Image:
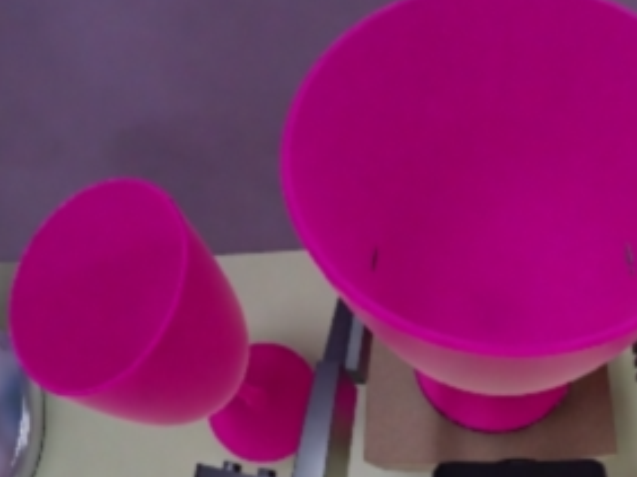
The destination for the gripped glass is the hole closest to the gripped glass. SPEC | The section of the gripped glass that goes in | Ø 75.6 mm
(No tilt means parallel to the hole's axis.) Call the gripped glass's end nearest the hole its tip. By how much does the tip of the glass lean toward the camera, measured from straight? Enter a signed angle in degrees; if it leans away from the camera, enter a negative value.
-4°
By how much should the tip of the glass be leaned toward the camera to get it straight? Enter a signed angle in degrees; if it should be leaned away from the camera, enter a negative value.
4°
